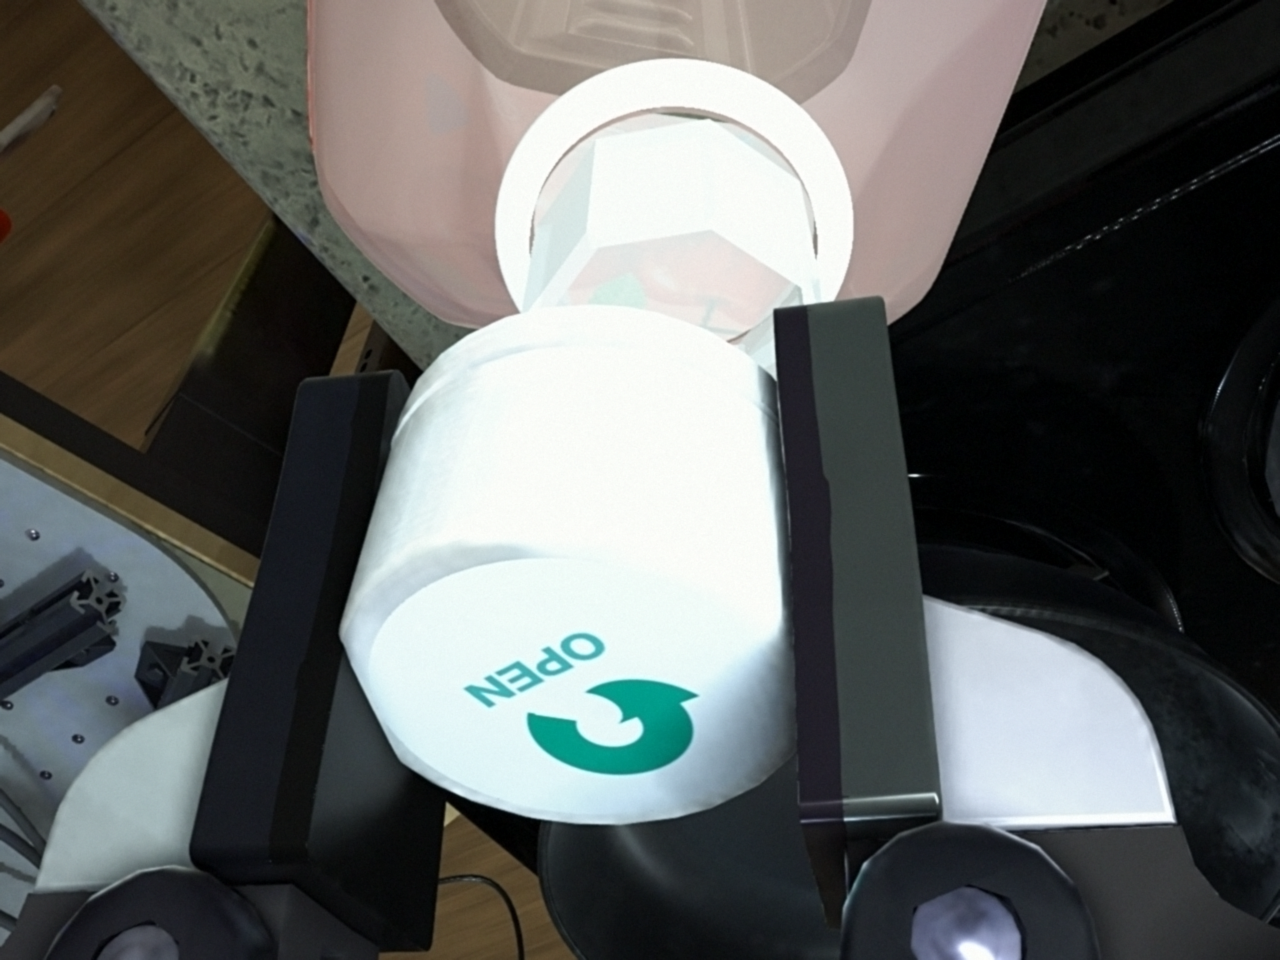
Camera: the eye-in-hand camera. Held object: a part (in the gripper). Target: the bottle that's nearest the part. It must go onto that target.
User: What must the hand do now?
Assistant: Swing the part's rear end 4.3° toward the camera, pivoting on its leading end. Move the part 5.3 mm right and 4.8 mm toward the camera. Then guide it straight on.
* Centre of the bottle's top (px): [677, 354]
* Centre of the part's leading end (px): [605, 472]
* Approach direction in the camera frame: [0.02, -0.61, 0.79]
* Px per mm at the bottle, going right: 12.6
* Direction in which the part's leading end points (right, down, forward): [0.05, -0.67, 0.74]
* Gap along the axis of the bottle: 9.4 mm
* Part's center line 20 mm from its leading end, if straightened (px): [592, 665]
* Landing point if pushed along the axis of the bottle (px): [609, 402]
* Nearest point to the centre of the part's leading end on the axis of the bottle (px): [677, 423]
